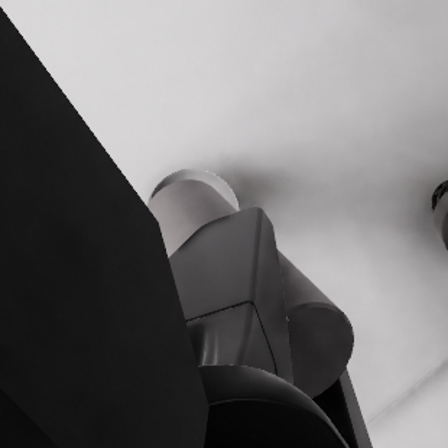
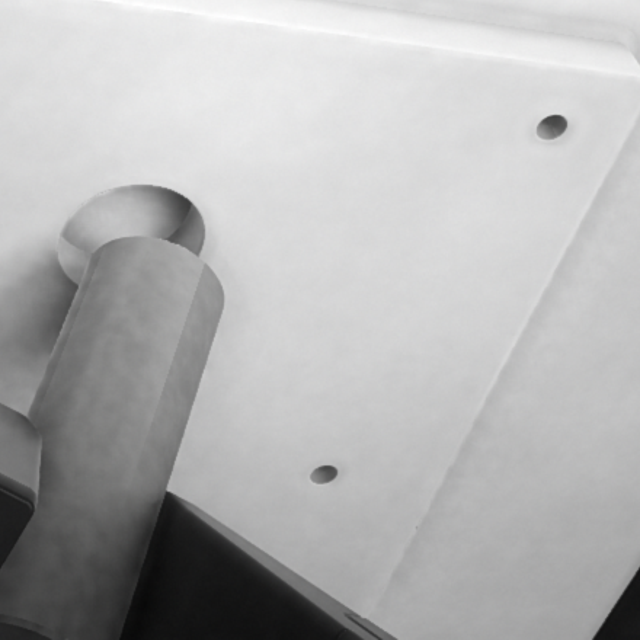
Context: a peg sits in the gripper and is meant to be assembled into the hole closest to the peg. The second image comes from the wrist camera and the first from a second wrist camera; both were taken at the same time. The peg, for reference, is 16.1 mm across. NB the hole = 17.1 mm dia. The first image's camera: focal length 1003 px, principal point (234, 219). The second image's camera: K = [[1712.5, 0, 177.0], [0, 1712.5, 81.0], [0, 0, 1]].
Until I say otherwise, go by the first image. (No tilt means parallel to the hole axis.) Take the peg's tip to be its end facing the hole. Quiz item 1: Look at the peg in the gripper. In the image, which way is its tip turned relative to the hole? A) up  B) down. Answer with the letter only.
A
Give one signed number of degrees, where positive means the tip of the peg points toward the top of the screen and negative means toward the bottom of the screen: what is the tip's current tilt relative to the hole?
9.0
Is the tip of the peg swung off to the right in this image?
No.
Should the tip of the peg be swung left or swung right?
It should be swung right.
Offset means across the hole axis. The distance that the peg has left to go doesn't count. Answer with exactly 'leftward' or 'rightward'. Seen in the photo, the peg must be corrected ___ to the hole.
rightward
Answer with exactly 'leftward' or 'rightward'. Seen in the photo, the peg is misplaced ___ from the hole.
leftward
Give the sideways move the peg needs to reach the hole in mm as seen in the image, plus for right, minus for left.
+1.5 mm
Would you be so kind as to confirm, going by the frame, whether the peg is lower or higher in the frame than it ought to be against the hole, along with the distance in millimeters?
Higher, 0.7 mm
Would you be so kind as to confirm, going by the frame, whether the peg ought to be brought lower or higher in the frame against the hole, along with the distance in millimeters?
Lower, 0.7 mm
